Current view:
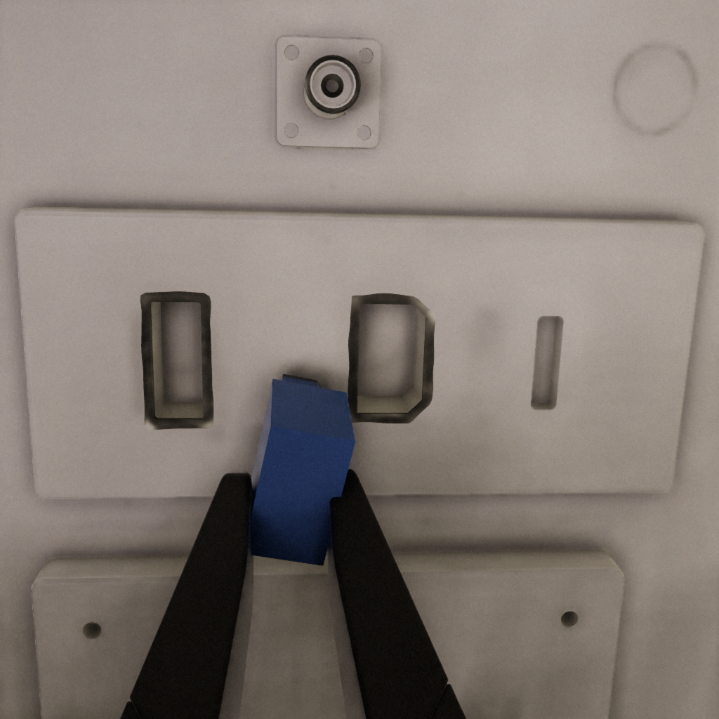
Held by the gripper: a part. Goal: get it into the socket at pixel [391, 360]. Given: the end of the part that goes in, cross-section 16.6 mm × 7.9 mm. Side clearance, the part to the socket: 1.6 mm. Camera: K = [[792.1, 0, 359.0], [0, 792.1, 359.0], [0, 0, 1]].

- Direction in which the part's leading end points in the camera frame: [-0.09, -0.35, 0.93]
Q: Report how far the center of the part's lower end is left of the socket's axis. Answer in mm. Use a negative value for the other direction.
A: 18.6
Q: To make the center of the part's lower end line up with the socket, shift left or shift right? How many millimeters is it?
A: Right, 18.6 mm
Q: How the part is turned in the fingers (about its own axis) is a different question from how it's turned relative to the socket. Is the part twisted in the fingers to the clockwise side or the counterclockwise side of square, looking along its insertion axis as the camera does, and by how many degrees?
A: the clockwise side, 12 degrees
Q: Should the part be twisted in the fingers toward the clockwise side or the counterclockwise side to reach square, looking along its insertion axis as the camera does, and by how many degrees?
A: the counterclockwise side, 12 degrees
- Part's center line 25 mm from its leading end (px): (297,494)
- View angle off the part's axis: 25°
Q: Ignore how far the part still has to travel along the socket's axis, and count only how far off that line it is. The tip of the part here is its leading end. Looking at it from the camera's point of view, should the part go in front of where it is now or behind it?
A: front
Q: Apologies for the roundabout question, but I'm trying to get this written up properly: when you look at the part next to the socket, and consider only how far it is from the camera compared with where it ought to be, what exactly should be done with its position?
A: Move it closer to the camera
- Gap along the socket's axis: 1.7 mm
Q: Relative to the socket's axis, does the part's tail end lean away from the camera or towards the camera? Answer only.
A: Away
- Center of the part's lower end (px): (295,421)
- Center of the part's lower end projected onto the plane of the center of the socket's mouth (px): (295,418)
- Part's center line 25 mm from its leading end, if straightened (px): (297,476)
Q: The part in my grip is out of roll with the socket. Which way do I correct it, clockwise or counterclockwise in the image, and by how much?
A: Counterclockwise, by 11°.
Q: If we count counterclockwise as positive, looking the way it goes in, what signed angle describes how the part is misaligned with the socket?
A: -11°
